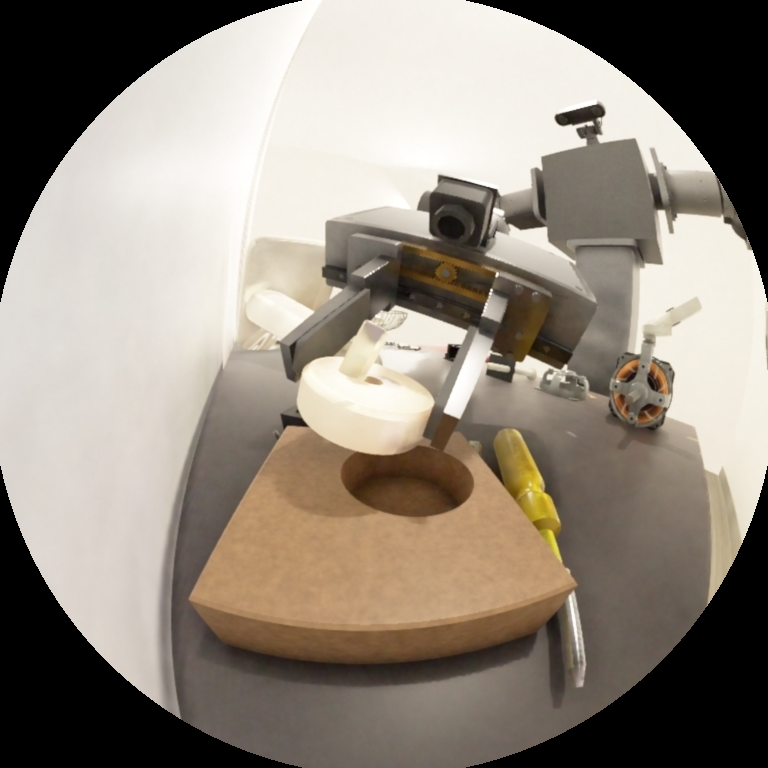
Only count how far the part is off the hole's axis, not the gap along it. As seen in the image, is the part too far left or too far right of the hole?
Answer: Too far left

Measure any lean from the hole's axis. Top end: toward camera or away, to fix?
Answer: away

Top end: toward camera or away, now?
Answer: toward

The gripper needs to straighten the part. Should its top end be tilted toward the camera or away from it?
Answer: away

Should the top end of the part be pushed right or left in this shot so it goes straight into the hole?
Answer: Left.

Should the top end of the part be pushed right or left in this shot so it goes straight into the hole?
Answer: Left.

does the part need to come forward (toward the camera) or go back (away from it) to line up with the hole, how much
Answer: forward, 4.9 mm

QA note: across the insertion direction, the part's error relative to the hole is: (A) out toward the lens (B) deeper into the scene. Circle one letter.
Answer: B
